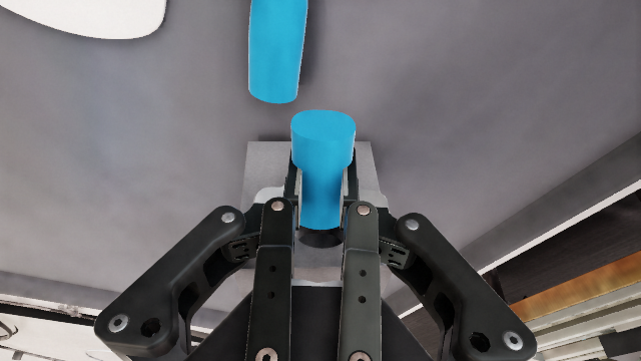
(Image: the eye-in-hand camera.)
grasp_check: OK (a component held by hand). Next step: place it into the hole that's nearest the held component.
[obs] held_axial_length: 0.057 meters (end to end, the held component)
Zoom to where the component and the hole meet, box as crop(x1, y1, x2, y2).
crop(190, 120, 370, 300)
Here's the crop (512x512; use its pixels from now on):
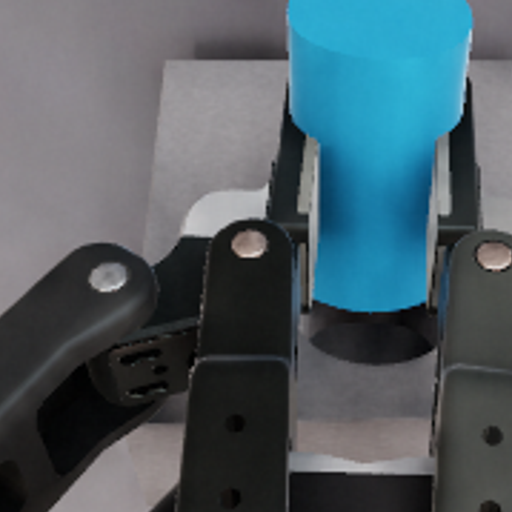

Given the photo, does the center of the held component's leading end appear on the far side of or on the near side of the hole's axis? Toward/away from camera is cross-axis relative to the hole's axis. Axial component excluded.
Far side

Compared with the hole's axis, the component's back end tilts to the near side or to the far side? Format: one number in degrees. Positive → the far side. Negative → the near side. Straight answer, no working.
6

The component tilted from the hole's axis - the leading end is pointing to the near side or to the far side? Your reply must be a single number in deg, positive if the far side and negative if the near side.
-6

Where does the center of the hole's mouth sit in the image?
[374, 309]

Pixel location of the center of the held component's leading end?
[369, 262]

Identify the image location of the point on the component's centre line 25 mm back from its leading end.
[377, 167]

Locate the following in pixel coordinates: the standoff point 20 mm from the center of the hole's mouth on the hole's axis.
[380, 250]

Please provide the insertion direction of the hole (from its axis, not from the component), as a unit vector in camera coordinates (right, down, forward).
[-0.05, 0.64, 0.76]

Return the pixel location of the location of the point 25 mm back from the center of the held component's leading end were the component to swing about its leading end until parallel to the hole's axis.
[376, 178]

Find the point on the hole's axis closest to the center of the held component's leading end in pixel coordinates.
[378, 276]

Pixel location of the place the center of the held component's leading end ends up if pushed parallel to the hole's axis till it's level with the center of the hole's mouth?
[366, 295]
